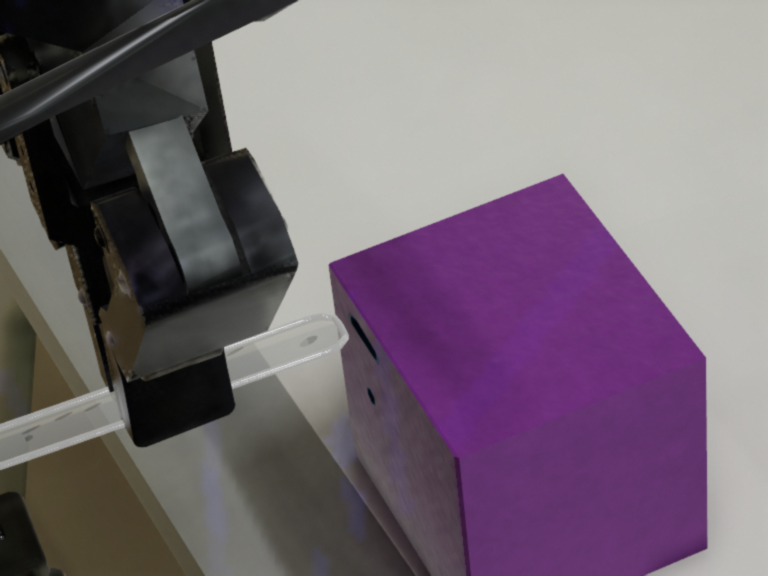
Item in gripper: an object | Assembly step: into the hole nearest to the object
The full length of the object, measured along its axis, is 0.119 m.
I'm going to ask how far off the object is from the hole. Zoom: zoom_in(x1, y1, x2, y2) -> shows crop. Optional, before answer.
zoom_in(220, 240, 430, 450)
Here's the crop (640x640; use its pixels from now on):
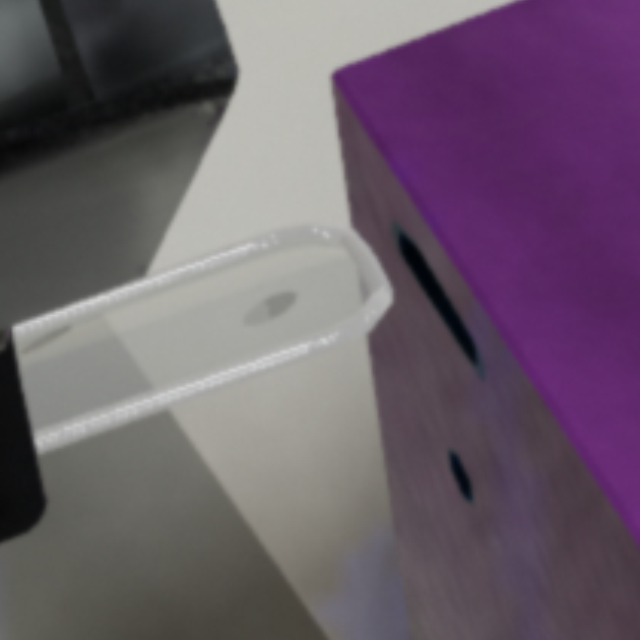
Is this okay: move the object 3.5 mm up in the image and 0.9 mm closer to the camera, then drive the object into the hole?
No. That move goes the wrong way. Shift the object 3.5 mm down in the image and 0.9 mm closer to the camera. Then slide it straight in.
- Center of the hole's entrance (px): (436, 293)
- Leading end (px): (374, 259)
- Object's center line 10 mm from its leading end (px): (231, 311)
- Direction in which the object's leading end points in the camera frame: [0.91, -0.33, 0.25]
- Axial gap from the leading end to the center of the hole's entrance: 2.8 mm
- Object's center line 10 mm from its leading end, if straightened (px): (232, 314)
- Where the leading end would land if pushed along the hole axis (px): (414, 243)
